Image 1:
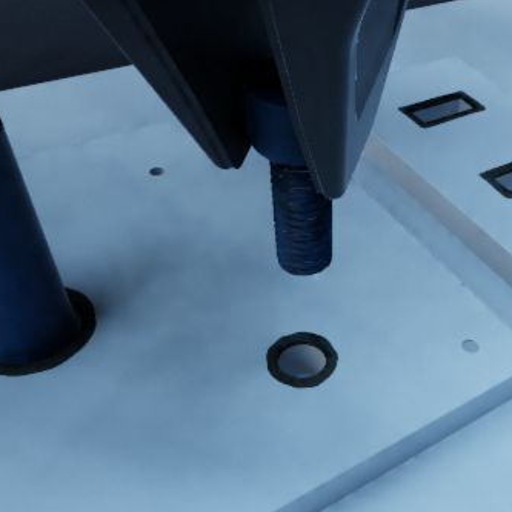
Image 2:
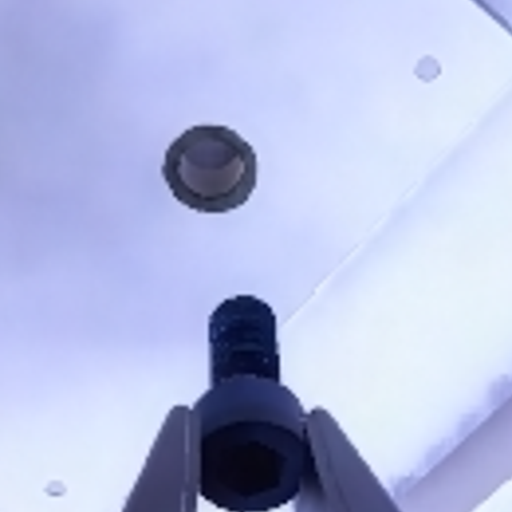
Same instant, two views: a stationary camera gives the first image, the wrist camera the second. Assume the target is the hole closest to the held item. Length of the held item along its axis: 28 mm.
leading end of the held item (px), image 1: [304, 257]
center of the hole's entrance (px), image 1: [302, 359]
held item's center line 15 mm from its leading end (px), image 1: [301, 171]
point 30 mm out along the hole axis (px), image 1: [297, 233]
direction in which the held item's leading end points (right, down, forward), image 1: [-0.10, 0.68, 0.73]
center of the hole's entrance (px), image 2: [210, 170]
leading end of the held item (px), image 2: [242, 321]
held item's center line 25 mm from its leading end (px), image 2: [249, 451]
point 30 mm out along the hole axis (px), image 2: [213, 277]
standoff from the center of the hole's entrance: 0.0309 m
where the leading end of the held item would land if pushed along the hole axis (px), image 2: [235, 206]
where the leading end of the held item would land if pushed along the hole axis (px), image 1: [308, 386]
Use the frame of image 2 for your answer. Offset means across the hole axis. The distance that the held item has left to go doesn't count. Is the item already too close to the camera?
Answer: No
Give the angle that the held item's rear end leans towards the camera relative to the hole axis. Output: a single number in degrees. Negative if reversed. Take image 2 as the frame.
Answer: -1
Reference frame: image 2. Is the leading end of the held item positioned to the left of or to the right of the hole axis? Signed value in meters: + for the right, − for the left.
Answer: 0.0033
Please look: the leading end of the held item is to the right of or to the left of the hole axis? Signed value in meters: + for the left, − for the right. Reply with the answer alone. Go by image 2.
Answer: -0.0033
